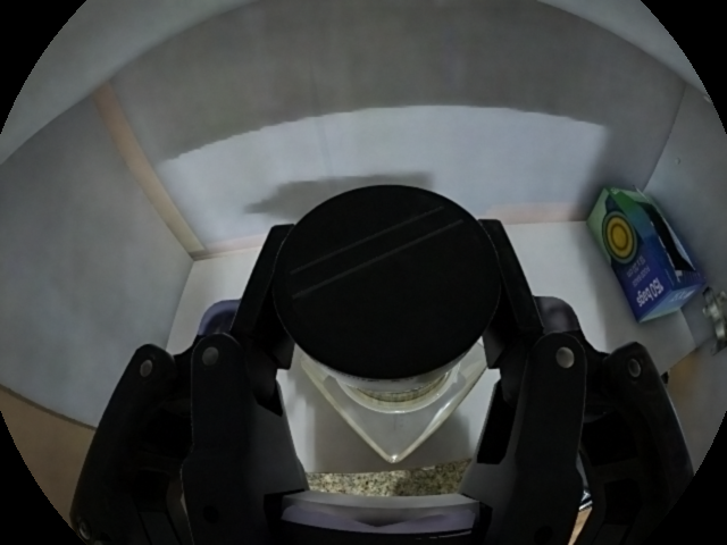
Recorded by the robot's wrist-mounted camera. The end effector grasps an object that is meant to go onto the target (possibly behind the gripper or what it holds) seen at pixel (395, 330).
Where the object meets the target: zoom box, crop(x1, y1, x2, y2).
crop(260, 200, 550, 490)
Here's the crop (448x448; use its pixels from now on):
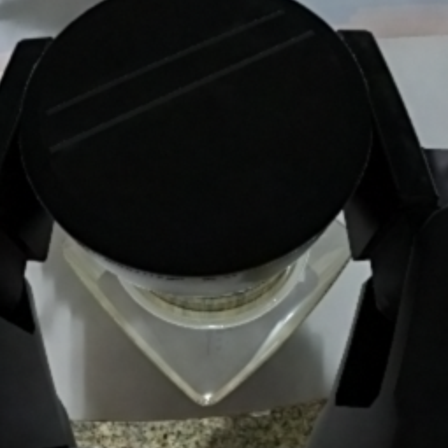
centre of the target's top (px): (209, 201)
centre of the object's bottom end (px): (197, 149)
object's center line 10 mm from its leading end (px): (195, 120)
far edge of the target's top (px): (206, 117)
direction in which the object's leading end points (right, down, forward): [0.10, 0.55, 0.83]
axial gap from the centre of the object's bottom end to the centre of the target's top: 23.6 mm
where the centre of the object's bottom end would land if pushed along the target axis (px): (199, 202)
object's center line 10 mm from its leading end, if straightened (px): (195, 117)
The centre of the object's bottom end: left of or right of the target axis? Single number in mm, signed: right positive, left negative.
-2.3
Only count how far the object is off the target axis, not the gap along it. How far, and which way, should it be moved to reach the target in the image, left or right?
2.3 mm right
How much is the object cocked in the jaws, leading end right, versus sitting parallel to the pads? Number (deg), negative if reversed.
0
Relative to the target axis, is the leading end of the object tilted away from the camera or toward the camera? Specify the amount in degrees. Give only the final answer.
3° away
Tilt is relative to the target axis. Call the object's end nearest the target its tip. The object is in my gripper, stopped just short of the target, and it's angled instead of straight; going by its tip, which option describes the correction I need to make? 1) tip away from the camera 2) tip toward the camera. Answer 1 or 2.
2
